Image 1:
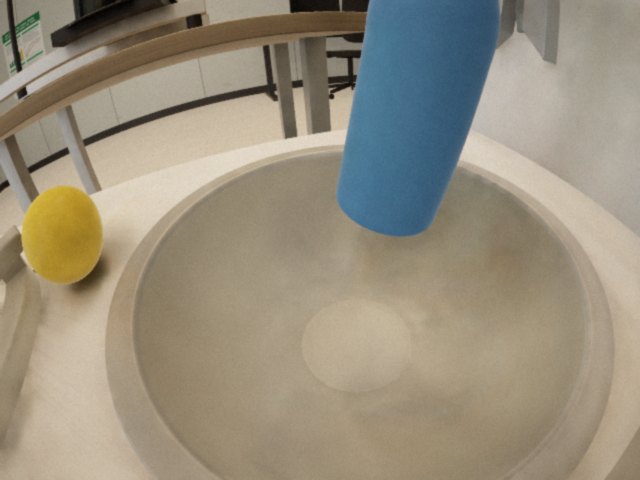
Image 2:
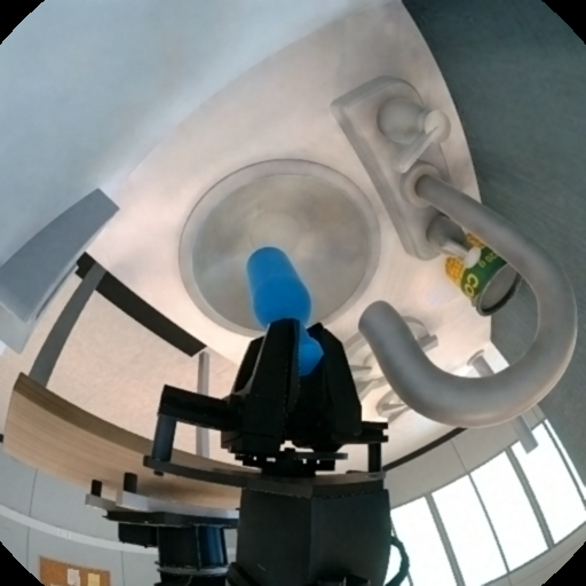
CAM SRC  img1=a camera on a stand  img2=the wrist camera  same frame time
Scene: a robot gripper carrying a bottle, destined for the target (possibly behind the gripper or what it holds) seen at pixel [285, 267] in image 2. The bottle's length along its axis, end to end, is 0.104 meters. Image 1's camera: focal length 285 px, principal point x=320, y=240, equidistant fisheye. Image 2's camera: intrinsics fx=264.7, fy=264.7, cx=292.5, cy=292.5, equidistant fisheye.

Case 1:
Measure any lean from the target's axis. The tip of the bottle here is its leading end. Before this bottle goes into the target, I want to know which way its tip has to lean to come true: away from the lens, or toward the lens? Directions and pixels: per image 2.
Toward the lens
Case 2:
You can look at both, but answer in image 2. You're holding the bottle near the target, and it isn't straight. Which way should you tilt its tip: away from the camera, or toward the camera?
toward
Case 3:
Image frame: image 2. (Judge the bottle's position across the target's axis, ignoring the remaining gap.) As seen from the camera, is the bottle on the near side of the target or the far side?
near
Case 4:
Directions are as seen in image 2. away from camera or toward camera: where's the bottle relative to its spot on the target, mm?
toward camera, 6 mm
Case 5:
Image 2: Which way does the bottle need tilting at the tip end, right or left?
Right
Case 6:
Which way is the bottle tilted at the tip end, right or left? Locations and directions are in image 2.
Left
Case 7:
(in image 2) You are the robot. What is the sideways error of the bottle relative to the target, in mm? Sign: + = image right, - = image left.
-12 mm
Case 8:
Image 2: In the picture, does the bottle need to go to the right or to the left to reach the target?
It needs to go to the right.
